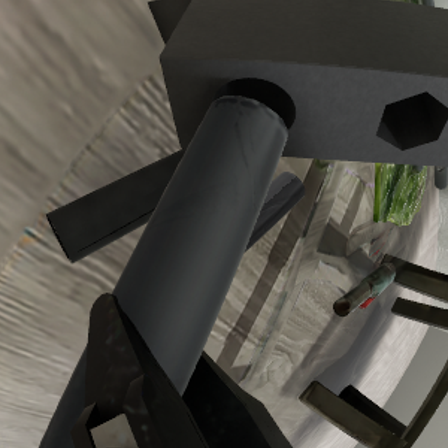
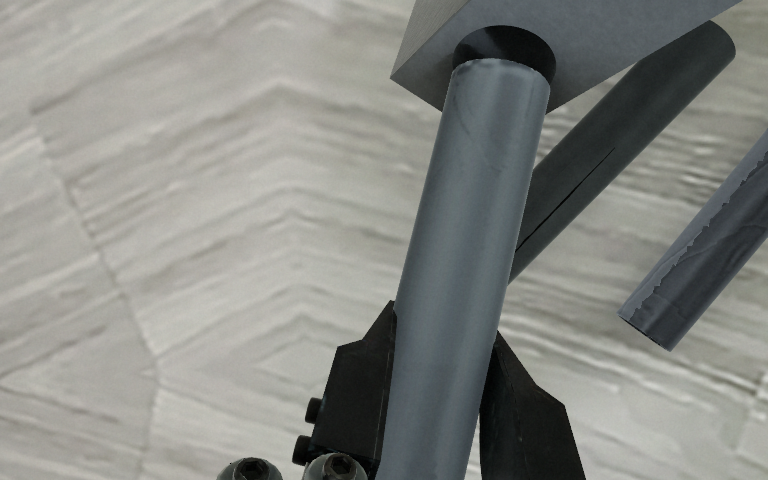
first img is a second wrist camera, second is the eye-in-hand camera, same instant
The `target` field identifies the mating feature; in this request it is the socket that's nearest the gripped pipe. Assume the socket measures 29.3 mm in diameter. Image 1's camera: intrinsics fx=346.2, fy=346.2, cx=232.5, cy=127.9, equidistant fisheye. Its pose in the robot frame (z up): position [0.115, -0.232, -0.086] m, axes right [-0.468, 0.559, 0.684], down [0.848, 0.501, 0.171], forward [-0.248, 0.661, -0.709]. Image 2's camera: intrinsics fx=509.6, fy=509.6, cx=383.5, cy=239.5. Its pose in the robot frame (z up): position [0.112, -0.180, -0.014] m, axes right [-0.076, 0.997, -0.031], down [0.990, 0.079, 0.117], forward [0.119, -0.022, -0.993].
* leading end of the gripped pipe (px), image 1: (248, 123)
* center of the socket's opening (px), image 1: (253, 111)
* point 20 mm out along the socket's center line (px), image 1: (245, 156)
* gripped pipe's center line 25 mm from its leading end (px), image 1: (219, 187)
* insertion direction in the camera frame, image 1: [0.15, -0.71, 0.69]
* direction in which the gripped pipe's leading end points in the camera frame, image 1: [0.37, -0.77, 0.53]
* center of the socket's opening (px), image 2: (502, 67)
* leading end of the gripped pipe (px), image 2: (500, 84)
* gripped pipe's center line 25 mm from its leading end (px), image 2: (480, 166)
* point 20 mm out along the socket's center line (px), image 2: (490, 122)
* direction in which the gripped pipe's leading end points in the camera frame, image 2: [0.25, -0.96, 0.14]
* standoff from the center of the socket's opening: 4.8 mm
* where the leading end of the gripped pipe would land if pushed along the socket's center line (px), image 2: (502, 71)
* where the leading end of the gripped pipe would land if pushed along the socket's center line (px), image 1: (249, 114)

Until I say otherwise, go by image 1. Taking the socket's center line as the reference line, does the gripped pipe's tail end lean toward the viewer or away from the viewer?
away

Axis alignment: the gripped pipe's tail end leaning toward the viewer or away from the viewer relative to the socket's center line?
away

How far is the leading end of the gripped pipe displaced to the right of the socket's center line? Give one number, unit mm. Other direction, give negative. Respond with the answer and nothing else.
-1.0

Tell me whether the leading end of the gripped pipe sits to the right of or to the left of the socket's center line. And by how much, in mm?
1.0 mm left

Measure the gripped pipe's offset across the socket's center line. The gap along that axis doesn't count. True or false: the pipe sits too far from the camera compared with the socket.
True

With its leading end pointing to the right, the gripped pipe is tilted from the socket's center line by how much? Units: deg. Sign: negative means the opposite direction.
12

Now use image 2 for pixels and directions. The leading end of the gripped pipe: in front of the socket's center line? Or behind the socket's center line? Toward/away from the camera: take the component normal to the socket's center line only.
behind
